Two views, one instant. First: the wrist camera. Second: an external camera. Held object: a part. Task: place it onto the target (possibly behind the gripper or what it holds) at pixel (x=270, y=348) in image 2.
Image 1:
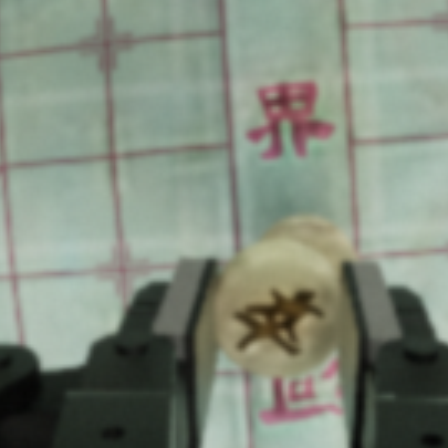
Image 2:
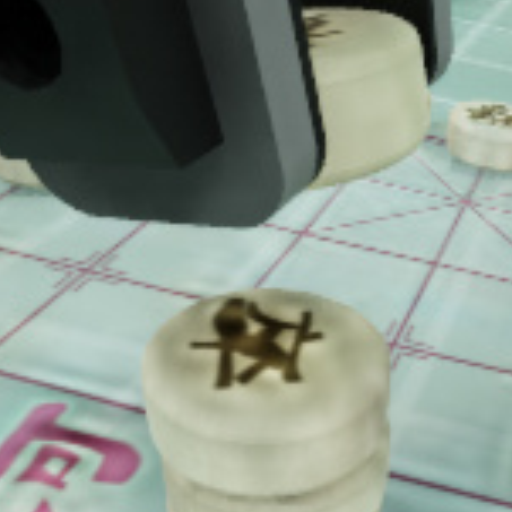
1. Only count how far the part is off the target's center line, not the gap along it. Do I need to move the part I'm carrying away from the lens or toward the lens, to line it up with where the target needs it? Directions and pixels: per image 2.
I need to move it toward the lens.

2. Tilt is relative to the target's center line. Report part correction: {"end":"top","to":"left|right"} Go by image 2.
{"end":"top","to":"right"}

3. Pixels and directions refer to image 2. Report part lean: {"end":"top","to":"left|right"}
{"end":"top","to":"left"}

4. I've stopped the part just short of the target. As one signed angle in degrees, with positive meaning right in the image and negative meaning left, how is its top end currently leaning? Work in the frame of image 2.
-10.3°

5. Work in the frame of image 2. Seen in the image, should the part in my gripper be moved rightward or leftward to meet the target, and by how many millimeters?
Leftward, 3.1 mm

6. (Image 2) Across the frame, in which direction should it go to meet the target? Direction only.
left

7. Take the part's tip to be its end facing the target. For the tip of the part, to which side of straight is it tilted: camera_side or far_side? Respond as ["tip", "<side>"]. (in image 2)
["tip", "camera_side"]

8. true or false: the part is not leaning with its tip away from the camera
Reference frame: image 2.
true
